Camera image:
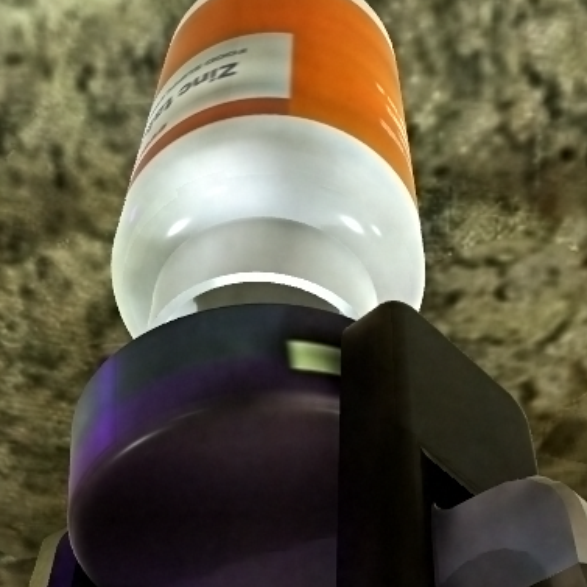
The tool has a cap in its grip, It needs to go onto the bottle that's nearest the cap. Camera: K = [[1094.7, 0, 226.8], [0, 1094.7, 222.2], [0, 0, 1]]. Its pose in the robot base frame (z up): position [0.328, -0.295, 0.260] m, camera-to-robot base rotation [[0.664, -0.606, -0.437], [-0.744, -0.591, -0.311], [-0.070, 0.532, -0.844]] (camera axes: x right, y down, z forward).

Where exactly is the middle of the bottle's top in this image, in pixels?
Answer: (260, 370)

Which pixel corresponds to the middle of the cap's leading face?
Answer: (251, 430)

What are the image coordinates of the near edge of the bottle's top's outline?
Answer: (267, 271)

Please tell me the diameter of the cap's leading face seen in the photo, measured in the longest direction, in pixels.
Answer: 357 px

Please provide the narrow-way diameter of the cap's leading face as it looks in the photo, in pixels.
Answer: 234 px

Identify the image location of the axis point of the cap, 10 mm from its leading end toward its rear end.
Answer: (259, 504)

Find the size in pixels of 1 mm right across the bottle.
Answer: 7.1

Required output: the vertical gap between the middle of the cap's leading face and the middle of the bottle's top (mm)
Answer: 29.7 mm

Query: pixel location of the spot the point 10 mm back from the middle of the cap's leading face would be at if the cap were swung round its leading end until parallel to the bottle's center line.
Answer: (246, 496)

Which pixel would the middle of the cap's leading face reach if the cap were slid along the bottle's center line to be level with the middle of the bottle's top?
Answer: (262, 276)

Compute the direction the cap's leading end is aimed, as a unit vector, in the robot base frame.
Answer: [0.00, 0.18, -0.98]

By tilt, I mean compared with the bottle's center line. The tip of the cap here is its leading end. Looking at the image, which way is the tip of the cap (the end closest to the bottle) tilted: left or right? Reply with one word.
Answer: left

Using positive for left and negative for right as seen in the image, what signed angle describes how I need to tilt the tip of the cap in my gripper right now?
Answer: -8°

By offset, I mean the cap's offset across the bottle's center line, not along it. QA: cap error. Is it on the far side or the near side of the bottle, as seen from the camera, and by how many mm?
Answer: Near side, 16.2 mm

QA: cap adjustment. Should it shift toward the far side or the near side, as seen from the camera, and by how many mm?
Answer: Far side, 16.2 mm

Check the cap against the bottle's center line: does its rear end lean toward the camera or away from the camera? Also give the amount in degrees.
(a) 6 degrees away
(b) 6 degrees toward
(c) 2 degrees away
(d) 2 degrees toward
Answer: a

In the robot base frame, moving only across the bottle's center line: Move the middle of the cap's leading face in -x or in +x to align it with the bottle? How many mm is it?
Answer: -x, 12.1 mm

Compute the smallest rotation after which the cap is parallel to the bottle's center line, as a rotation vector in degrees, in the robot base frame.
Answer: [-10, 0, 0]

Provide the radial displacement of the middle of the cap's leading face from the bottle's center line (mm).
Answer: 16.3 mm
